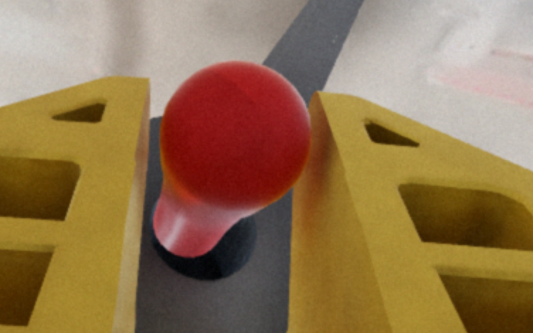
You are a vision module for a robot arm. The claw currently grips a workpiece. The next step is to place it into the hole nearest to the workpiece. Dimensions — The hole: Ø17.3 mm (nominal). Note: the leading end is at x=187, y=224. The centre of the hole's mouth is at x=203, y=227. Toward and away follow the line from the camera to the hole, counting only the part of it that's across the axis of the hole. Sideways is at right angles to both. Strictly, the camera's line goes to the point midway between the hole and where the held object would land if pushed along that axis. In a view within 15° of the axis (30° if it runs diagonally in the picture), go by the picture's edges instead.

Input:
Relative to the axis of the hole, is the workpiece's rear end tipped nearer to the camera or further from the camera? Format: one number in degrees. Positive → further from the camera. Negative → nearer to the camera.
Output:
-8.3
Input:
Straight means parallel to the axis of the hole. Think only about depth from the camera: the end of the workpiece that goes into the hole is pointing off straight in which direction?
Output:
Away from the camera
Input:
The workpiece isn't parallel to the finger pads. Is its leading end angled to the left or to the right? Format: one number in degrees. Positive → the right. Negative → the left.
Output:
-6.2
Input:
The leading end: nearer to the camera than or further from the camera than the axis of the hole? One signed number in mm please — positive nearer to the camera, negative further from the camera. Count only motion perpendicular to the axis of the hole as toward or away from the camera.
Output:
3.3
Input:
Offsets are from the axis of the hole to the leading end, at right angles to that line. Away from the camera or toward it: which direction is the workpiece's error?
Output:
Toward the camera.
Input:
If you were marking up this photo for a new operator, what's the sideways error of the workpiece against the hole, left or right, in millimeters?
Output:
Left, 2.5 mm
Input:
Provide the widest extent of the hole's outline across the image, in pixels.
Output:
110
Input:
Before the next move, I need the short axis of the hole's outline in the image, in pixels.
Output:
98
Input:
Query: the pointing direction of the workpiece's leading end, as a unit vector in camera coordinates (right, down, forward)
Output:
[-0.17, 0.36, 0.92]
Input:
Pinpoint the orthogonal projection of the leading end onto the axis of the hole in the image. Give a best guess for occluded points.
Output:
x=210, y=213
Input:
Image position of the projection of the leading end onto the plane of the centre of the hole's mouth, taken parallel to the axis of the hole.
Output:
x=181, y=238
